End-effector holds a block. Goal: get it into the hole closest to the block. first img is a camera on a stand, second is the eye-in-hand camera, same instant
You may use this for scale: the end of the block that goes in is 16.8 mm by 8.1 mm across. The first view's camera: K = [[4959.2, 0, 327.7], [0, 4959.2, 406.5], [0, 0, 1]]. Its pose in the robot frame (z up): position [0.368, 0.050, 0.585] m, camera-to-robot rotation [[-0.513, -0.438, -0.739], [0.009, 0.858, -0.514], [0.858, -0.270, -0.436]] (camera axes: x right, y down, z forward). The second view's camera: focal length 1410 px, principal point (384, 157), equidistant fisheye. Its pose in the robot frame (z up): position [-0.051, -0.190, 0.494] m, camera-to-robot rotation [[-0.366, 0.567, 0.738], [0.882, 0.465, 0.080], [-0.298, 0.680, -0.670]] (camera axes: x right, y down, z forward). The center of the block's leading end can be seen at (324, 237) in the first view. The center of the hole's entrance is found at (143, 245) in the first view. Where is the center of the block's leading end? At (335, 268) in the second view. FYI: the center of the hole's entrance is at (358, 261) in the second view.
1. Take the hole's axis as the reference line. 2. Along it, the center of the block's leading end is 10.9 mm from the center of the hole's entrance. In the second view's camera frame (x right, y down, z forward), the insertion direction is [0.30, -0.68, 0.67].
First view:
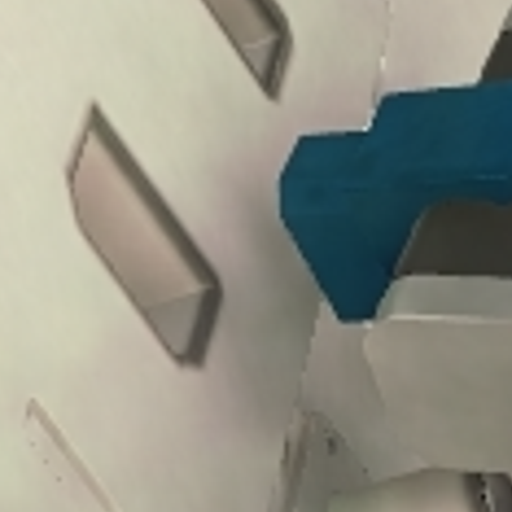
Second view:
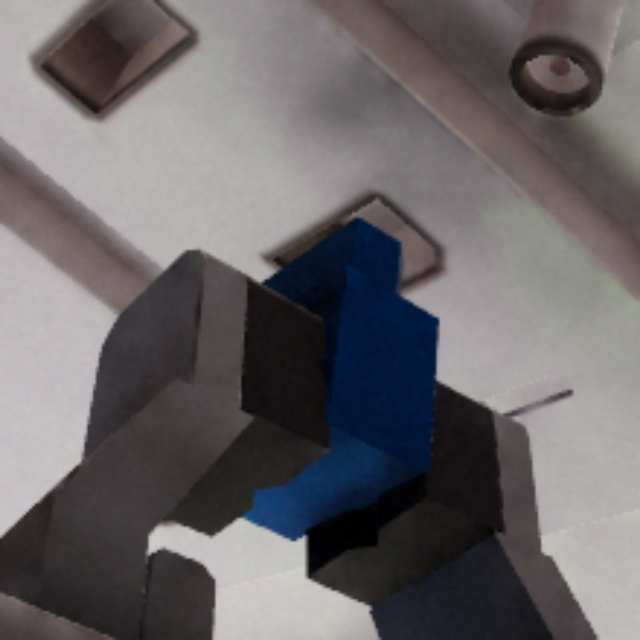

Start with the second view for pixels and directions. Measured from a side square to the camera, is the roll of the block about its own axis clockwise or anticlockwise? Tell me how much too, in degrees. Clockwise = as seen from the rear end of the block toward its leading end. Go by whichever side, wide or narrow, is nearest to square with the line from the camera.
clockwise, 34 deg
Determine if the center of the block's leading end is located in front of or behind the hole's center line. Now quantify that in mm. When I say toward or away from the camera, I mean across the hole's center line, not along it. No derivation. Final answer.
in front, 12 mm
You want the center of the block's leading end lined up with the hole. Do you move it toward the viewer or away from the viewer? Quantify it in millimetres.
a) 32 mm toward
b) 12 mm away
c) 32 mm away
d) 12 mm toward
b
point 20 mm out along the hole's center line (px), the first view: (349, 175)
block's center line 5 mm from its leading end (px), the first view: (375, 233)
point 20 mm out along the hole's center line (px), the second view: (299, 398)
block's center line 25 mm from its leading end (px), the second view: (308, 480)
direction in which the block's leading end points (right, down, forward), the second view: [0.08, -0.74, 0.66]
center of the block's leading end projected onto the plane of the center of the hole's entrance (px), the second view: (367, 194)
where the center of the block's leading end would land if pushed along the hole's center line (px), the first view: (215, 274)
